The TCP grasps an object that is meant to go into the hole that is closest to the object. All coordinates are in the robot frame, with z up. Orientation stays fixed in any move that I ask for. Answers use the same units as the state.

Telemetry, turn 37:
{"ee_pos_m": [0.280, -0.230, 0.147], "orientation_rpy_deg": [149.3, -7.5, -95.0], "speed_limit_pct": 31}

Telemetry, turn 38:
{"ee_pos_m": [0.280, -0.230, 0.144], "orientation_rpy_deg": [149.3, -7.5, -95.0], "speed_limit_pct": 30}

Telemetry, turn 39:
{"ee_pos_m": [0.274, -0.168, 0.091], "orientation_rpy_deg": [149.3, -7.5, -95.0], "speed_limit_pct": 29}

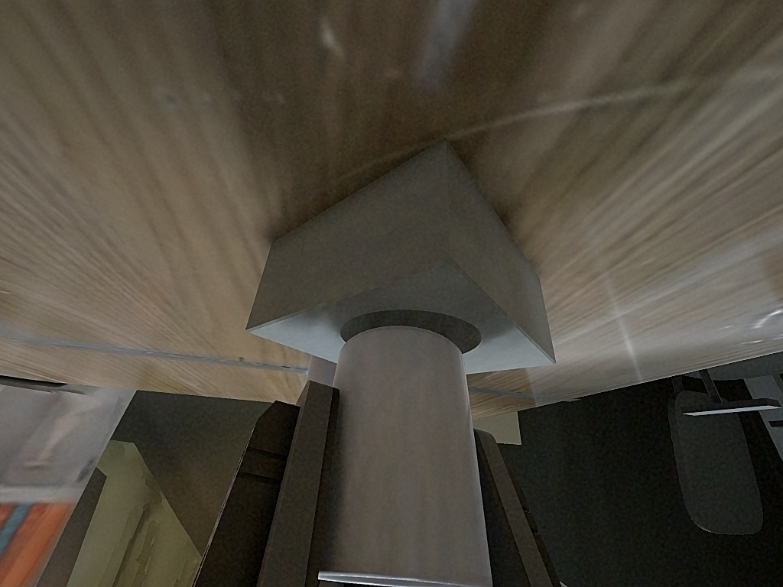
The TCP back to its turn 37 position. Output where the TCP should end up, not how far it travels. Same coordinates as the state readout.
[0.280, -0.230, 0.147]
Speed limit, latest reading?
29%
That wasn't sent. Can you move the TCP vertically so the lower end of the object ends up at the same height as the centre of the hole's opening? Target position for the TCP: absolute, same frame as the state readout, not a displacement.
[0.274, -0.168, 0.084]
